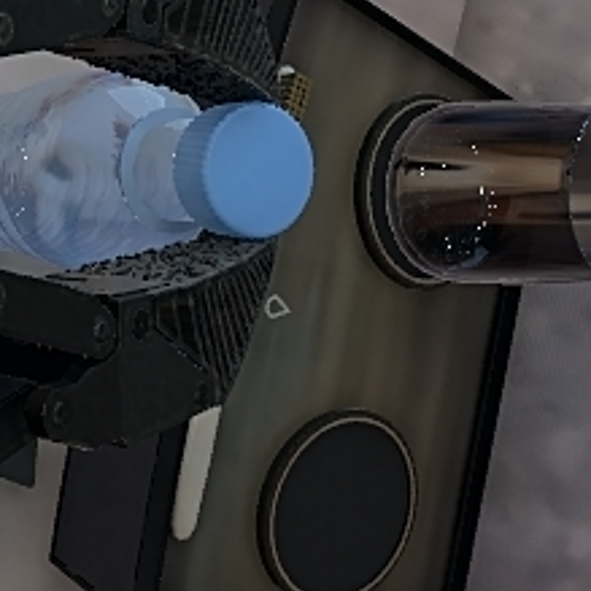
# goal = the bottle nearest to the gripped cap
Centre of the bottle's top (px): x=195, y=170
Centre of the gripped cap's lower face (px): x=229, y=169
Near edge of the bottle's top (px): x=151, y=170
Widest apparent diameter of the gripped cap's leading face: 131 px
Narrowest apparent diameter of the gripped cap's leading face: 109 px
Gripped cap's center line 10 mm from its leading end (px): x=252, y=170
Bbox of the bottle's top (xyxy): [151, 118, 237, 222]
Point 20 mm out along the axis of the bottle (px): x=242, y=169
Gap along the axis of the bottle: 15 mm
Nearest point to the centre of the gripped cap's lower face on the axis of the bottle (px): x=230, y=169
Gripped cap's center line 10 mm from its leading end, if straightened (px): x=254, y=169
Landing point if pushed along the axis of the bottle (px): x=194, y=170
